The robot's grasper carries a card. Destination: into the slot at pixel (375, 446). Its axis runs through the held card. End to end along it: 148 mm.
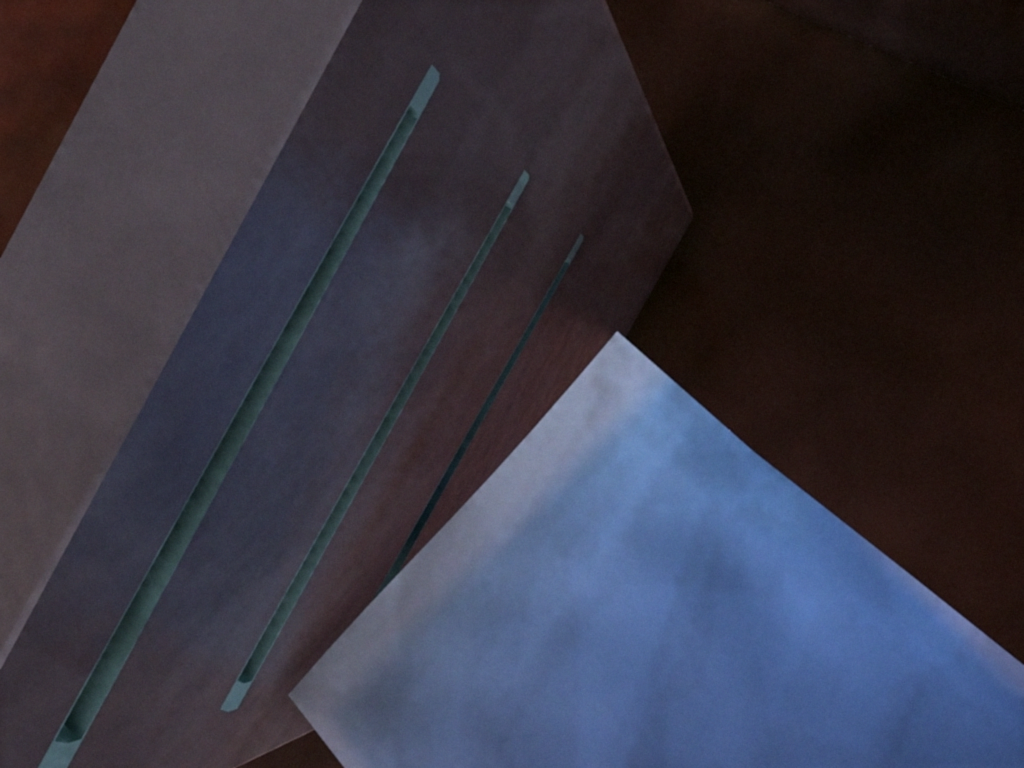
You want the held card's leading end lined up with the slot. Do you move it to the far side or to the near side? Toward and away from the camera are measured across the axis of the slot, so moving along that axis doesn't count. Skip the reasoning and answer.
Near side

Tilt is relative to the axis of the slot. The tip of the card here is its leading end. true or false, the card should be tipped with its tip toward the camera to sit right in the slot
true

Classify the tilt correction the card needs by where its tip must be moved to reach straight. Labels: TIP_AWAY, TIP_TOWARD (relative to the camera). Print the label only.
TIP_TOWARD

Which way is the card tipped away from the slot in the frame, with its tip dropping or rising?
rising

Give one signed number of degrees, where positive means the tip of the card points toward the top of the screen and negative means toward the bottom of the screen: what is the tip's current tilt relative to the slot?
15

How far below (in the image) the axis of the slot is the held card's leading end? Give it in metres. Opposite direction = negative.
0.003

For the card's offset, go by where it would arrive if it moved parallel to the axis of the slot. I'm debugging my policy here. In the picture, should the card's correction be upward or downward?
Upward
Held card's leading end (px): (445, 515)
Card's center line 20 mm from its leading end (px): (540, 622)
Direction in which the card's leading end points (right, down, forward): [-0.65, -0.67, 0.35]
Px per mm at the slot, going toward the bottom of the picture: 7.6
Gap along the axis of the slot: 0.010 m
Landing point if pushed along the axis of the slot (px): (391, 480)
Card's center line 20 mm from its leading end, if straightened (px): (565, 592)
